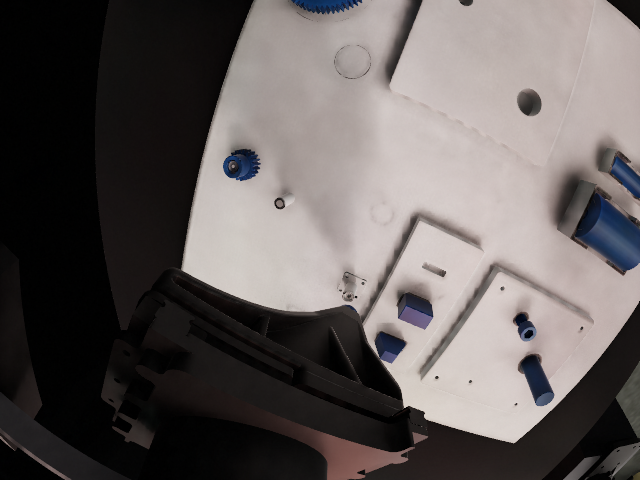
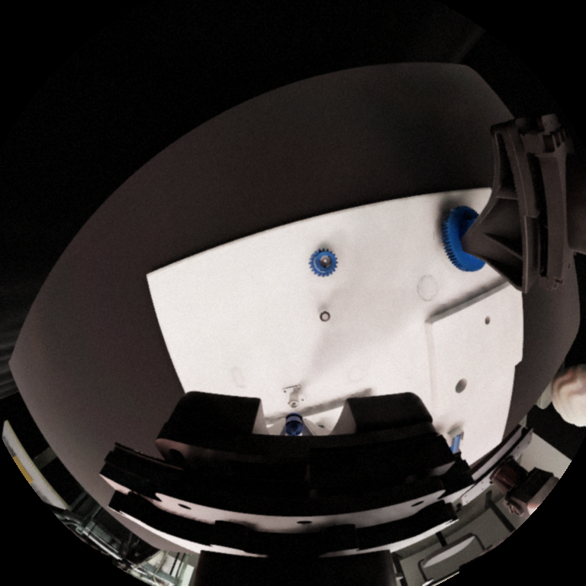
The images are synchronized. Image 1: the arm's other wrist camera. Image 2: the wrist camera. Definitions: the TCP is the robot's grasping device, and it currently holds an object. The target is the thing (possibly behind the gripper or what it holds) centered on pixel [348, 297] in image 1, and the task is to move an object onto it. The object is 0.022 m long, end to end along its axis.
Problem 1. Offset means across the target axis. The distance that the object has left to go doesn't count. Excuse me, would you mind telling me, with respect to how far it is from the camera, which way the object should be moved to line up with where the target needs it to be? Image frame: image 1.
Nearer the camera

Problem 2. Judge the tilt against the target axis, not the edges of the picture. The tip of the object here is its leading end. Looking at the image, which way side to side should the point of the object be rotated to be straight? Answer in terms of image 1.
Left

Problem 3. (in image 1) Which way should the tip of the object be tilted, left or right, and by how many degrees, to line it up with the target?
Left, 11 degrees

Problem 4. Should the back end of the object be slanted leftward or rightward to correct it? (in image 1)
It should be slanted rightward.

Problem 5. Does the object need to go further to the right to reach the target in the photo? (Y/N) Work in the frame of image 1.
N

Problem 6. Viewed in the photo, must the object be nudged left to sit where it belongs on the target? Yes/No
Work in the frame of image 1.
Yes
